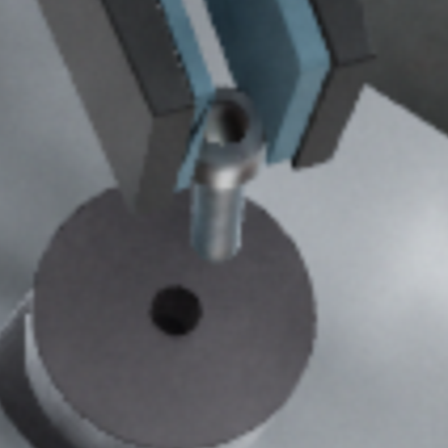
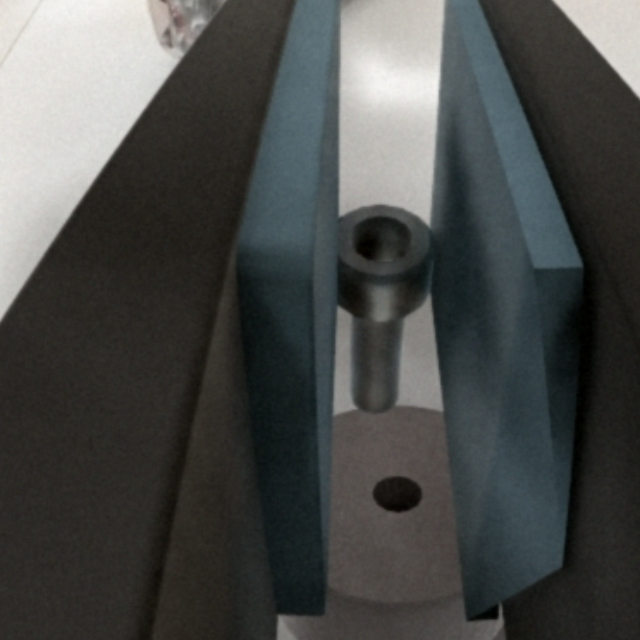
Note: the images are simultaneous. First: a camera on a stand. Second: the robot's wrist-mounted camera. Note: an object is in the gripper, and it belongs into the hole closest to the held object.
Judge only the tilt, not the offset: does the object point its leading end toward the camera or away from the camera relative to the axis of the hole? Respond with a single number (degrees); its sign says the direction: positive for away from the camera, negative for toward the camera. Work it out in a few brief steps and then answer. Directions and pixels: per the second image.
If it were straight, the object would be seen about 47° from end-on
It's seen about 32° from end-on
Its rear end leans 47 - 32 = 15° toward the camera, so its leading end points away from the camera
=> 15
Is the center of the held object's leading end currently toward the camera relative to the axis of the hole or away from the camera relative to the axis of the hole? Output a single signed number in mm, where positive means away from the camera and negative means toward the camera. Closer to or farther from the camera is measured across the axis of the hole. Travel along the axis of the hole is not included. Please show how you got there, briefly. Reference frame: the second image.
The second image: leading end at (374, 395), hole at (397, 493)
The first image: leading end at (215, 242), hole at (176, 311)
Let g be the gap along the axis, d the offset away from the second image's camera, and s the offset to the right in the second image
s ≈ -3.2 mm
In the second image it looks 11.0 mm out along the axis: 0.64 g + 0.77 d + 0.02 s = 11.0
In the first image it looks 9.1 mm out along the axis: 0.25 g - 0.74 d - 0.63 s = 9.1
Solving: g = 20.5 mm, d = -2.7 mm
=> -2.7
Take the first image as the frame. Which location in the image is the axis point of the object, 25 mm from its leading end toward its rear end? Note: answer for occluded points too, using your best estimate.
(222, 127)
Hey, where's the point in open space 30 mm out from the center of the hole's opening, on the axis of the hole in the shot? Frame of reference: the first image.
(205, 249)
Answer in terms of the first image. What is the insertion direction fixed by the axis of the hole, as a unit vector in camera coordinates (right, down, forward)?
[-0.20, 0.17, 0.97]
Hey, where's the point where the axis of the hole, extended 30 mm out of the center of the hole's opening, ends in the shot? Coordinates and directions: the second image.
(405, 315)
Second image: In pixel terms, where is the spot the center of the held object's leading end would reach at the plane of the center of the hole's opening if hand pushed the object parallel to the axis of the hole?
(372, 508)
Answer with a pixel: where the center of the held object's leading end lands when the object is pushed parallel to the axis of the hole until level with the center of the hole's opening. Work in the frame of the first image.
(194, 284)
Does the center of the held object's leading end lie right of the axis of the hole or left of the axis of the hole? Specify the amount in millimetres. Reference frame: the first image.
right, 2.3 mm
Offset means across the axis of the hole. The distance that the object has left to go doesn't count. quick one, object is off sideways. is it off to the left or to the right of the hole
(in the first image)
to the right
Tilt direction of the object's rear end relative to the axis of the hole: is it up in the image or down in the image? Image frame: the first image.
up
